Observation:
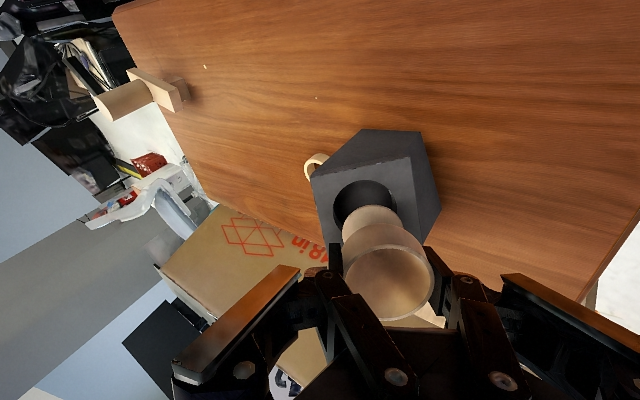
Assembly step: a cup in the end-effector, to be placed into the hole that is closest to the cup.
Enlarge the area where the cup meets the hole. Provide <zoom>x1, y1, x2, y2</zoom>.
<zoom>300, 120, 460, 280</zoom>
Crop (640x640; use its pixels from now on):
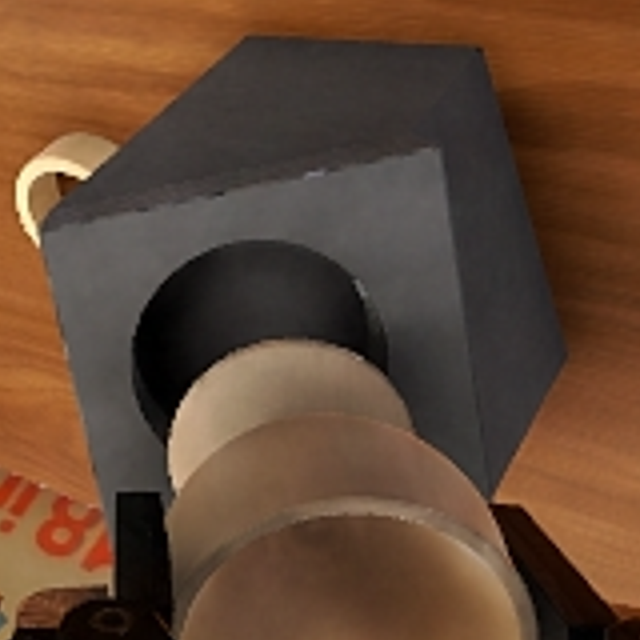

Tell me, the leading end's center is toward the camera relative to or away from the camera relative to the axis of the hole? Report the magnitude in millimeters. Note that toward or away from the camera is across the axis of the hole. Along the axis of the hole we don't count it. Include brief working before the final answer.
Leading end at [288, 446], hole at [258, 365]
Gap along the axis ≈ 5.2 mm
Pushed straight in, it lands at [284, 435]
Its miss has a component of 75.2 px away from the camera
Scale that way ≈ 5.41 px/mm
Offset = 75.2 / 5.41 = 13.9 mm
Answer: 13.9 mm away

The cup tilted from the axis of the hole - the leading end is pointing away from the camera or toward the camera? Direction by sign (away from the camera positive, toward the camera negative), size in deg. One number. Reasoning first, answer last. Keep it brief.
If it were straight, the cup would be seen about 22° from end-on
It's seen about 28° from end-on
Its rear end leans 28 - 22 = 6° away from the camera, so its leading end points toward the camera
Answer: -6

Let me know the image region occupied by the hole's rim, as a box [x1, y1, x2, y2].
[131, 240, 387, 483]

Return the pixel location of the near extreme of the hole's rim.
[219, 245]

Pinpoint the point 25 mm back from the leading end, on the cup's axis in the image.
[309, 522]

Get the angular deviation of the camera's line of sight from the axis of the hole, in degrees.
17

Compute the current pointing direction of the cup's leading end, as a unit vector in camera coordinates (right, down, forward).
[0.05, -0.36, 0.93]

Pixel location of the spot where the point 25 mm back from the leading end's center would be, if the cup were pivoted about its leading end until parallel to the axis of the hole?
[307, 504]
